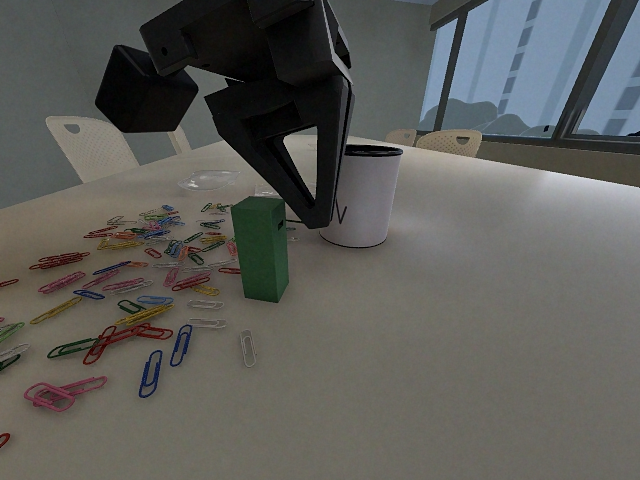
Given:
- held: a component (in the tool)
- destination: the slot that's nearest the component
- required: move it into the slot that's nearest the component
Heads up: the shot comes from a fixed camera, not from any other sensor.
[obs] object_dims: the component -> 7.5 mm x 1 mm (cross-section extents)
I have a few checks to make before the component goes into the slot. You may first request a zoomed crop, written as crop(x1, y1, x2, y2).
crop(240, 170, 340, 270)
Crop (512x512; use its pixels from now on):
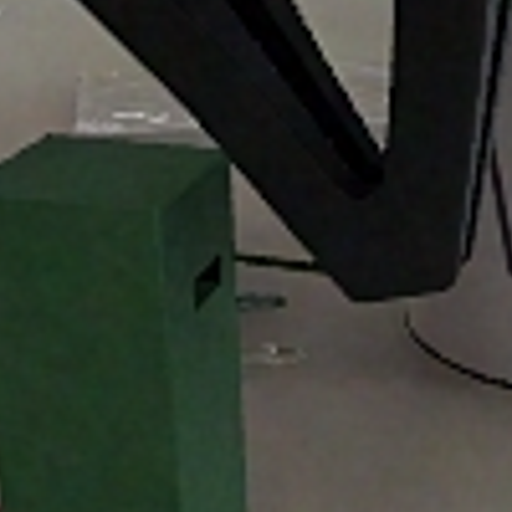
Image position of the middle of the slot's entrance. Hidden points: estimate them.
(208, 281)
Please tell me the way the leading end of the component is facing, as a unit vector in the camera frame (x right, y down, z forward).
[-0.97, -0.14, 0.20]
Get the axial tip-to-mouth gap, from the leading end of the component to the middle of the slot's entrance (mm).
2.5 mm
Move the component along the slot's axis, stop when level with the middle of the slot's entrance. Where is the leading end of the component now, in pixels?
(215, 255)
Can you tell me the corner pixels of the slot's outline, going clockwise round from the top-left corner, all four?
(221, 251), (222, 281), (194, 313), (192, 282)
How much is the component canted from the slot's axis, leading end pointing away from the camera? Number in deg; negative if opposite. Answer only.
2
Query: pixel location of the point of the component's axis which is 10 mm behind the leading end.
(303, 266)
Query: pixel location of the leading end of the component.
(233, 257)
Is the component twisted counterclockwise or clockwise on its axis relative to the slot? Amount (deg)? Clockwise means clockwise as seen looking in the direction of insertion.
Hard to tell from this view: somewhere between 59° clockwise and 16° clockwise. A closer look or another angle would help.
